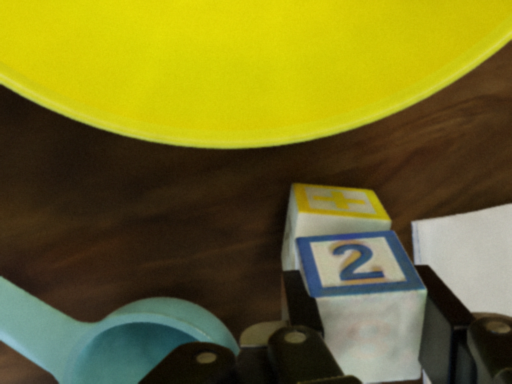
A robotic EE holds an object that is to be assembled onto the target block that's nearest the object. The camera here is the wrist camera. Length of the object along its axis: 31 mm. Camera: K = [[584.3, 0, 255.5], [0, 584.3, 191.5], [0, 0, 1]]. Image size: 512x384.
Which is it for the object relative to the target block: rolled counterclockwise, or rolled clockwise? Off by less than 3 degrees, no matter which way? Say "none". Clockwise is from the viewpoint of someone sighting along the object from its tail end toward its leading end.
counterclockwise
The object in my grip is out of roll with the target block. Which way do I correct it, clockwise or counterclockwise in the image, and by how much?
Clockwise, by 10°.
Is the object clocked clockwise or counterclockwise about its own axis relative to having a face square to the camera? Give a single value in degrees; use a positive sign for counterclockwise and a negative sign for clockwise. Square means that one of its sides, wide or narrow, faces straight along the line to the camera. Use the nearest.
-15
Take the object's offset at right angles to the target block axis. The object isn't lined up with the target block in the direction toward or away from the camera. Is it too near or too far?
Too far
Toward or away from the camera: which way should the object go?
Toward the camera
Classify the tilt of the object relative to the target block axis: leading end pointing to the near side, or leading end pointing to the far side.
near side
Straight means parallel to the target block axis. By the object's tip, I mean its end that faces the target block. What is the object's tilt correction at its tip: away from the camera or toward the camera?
The tip needs 6° away from the camera.
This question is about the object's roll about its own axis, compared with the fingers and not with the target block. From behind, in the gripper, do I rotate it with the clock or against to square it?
with
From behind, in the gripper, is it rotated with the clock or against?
against
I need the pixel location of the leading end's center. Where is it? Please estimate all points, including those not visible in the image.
(344, 274)
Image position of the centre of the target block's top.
(337, 259)
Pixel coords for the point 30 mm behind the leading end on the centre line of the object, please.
(366, 340)
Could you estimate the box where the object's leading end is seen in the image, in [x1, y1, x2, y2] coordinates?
[293, 227, 394, 318]
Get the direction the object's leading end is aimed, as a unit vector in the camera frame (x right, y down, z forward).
[-0.05, -0.44, 0.90]
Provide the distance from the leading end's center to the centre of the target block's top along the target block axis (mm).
6 mm
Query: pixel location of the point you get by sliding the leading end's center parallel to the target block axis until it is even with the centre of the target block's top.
(340, 264)
